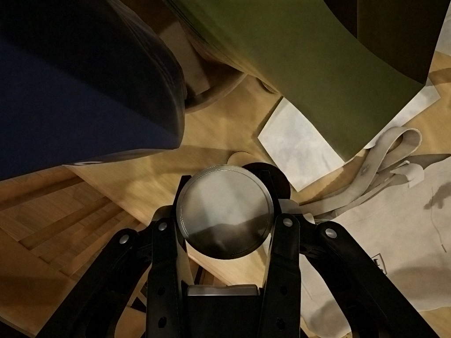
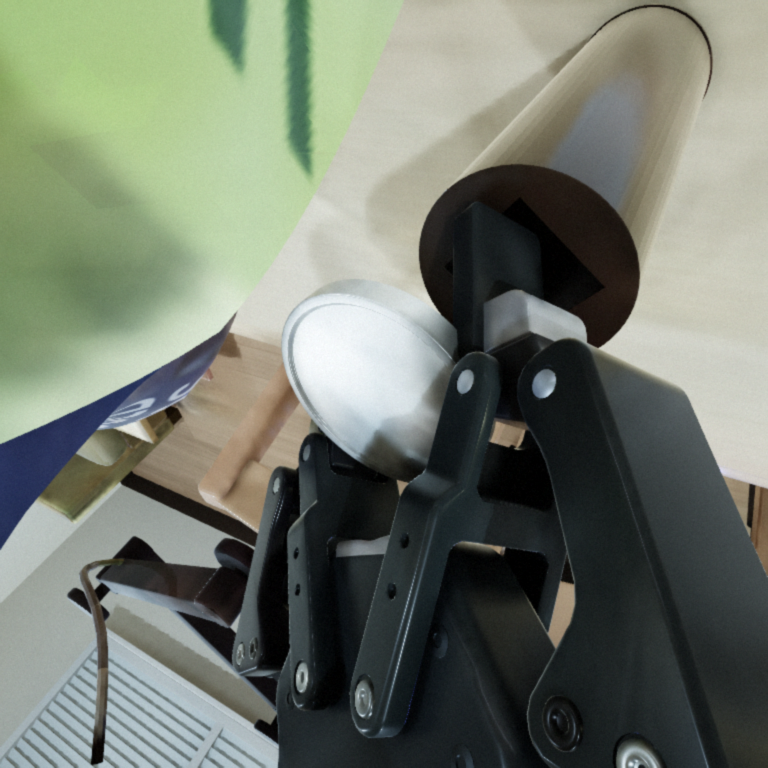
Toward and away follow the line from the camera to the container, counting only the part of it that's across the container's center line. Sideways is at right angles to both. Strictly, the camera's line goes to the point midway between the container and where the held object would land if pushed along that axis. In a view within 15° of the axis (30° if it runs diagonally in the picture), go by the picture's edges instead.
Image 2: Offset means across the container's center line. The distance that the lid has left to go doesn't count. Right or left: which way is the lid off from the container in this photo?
It's off to the left.
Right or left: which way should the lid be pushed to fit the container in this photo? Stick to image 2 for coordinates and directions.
It should be pushed to the right.
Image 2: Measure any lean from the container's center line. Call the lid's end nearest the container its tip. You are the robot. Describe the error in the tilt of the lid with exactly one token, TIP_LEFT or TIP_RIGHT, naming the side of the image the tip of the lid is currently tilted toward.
TIP_RIGHT
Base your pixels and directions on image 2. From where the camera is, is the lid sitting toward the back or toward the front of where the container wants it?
back
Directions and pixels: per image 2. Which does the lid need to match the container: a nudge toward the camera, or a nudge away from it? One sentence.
It needs a nudge toward the camera.
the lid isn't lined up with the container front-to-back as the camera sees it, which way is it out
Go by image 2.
back, away from the camera
